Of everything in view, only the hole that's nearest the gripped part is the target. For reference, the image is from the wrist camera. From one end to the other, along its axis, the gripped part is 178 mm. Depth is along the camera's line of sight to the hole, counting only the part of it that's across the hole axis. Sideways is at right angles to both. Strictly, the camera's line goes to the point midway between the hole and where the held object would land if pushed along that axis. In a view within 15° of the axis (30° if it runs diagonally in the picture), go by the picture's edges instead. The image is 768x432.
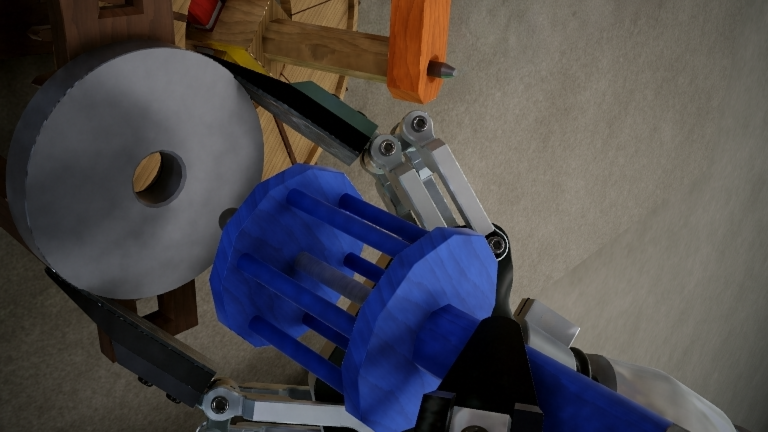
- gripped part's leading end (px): (224, 216)
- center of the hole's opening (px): (160, 179)
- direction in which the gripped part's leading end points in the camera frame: [-0.74, -0.35, 0.57]
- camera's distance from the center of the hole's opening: 23.3 cm
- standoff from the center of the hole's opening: 31 mm
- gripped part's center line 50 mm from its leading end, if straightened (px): (345, 285)
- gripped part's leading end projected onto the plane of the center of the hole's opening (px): (166, 183)
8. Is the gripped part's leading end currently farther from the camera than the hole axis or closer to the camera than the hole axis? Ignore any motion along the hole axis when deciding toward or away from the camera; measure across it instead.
farther
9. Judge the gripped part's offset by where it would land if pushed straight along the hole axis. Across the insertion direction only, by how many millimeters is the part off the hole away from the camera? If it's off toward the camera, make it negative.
+3 mm
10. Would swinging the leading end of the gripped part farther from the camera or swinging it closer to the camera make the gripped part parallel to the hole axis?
farther
